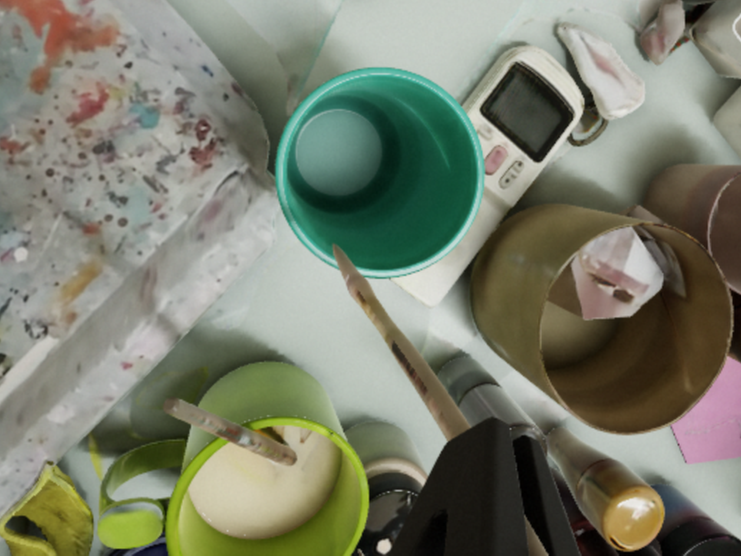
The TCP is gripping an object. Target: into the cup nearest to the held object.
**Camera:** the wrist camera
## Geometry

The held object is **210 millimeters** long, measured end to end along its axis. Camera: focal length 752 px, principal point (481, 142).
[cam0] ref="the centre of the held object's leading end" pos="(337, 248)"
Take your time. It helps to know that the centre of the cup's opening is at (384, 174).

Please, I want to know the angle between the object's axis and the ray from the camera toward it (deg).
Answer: 15°

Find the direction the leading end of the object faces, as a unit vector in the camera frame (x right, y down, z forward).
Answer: [-0.31, -0.08, 0.95]

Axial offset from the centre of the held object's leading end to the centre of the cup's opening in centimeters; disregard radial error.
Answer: Hard to tell from nearly end-on: about 0.00 to 3.20 cm. A side view would help.

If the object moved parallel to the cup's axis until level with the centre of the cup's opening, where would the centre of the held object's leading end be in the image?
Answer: (332, 241)

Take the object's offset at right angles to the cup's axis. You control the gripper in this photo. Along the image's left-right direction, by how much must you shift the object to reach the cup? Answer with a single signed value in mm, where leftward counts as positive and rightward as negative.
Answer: -21.4 mm

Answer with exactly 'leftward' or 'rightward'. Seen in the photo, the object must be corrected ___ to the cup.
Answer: rightward

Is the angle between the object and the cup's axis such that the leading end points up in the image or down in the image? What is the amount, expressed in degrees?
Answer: Up, 1°

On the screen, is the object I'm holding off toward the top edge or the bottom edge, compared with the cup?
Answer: bottom
